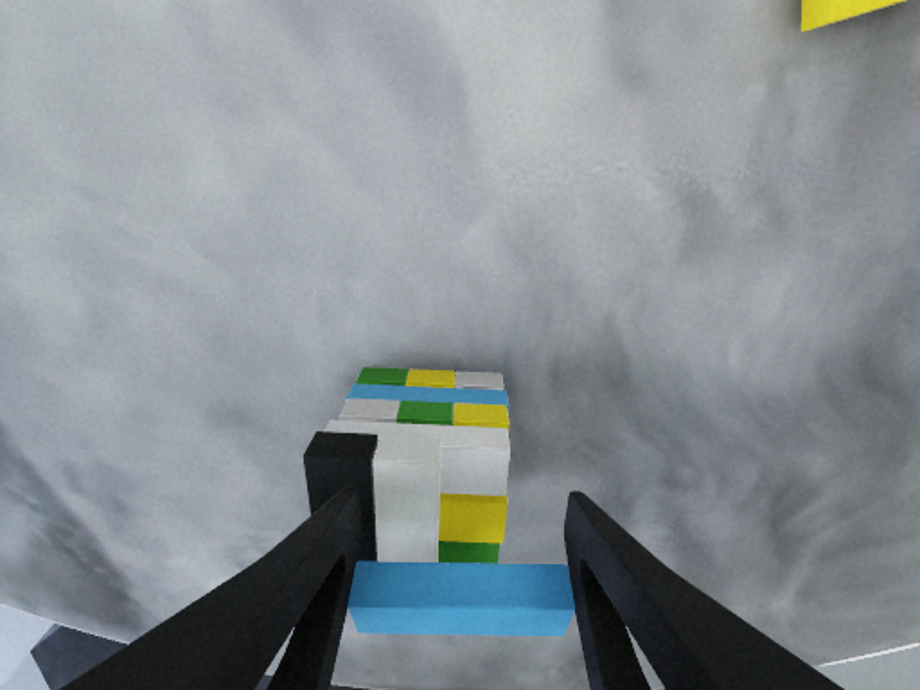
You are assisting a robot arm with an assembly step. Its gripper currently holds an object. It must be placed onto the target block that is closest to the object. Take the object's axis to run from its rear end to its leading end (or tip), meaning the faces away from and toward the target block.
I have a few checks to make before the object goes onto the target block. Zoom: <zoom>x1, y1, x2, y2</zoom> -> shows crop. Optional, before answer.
<zoom>290, 370, 610, 690</zoom>
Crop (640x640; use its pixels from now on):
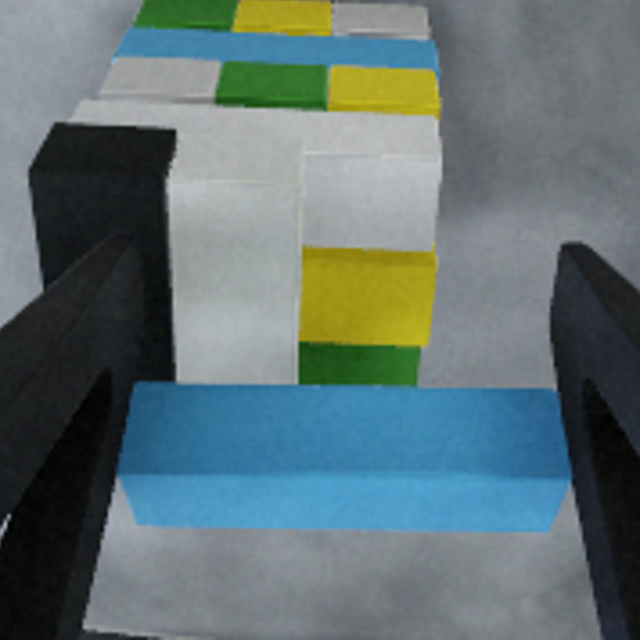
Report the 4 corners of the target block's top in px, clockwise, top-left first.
(297, 259), (438, 264), (430, 349), (297, 345)
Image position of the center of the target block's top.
(365, 306)
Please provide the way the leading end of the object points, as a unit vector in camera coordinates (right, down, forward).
[0.01, -0.61, 0.79]
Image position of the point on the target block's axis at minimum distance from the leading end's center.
(366, 416)
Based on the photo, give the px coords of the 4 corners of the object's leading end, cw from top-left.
(133, 380), (557, 386), (536, 445), (150, 439)
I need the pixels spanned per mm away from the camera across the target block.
5.1
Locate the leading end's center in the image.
(344, 414)
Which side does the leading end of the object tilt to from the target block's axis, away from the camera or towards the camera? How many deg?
Towards, 13 degrees
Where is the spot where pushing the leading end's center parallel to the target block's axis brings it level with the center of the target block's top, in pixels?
(346, 304)
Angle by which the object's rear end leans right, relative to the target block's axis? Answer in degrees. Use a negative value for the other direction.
0
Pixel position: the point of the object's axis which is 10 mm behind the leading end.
(343, 503)
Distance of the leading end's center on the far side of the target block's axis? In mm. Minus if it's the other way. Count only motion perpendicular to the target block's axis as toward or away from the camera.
0
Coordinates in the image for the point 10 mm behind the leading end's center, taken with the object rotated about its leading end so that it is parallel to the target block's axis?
(342, 492)
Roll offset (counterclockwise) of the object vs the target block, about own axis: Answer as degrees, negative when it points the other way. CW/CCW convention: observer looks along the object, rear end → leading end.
+1
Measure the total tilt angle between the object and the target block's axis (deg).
13 degrees
